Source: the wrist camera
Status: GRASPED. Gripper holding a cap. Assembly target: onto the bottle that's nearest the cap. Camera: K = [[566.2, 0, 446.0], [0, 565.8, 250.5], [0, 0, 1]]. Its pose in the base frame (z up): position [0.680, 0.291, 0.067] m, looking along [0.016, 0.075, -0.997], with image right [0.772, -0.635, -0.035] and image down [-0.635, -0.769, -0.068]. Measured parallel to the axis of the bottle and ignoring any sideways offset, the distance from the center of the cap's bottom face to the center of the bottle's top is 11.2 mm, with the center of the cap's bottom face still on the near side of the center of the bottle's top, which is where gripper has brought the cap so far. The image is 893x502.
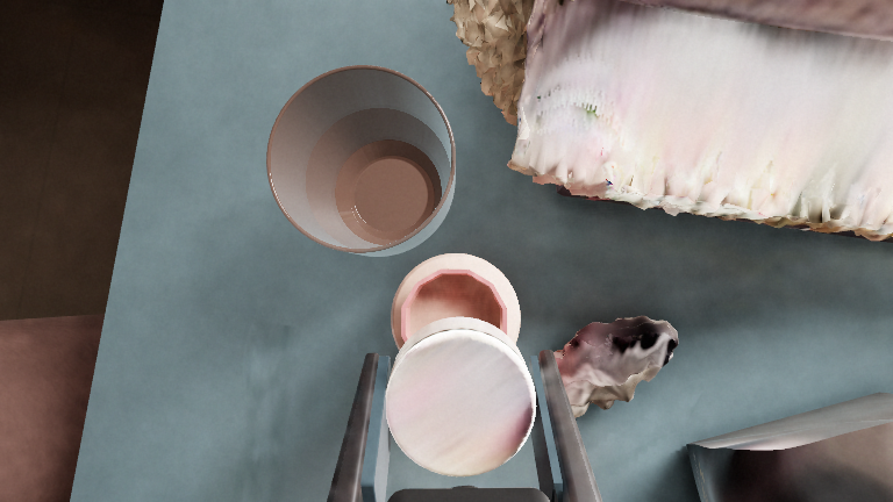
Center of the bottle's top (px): (454, 321)
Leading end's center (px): (459, 382)
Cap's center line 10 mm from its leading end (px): (460, 394)
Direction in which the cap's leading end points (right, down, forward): [0.00, -0.13, 0.99]
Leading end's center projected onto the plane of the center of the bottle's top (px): (459, 376)
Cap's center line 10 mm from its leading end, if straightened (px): (458, 387)
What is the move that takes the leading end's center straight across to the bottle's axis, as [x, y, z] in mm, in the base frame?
[9.7, 14.6, 0.0]
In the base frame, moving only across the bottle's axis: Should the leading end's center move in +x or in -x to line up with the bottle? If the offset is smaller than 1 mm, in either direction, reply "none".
+x
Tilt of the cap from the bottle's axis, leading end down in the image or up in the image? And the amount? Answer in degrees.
11.2° up
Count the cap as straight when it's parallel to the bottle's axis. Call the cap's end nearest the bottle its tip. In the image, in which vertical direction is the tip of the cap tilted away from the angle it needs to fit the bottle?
Up
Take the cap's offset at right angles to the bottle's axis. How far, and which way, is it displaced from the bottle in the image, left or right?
2 mm right
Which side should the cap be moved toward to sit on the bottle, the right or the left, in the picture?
left
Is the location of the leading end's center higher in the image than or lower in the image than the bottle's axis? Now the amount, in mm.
17 mm lower
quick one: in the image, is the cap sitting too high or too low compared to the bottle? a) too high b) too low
b
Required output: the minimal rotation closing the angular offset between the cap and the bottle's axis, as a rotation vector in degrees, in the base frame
[-10, 6, 0]
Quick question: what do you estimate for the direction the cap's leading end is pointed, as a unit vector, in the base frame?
[0.10, 0.17, -0.98]
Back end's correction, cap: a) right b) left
b
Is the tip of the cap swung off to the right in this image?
No.
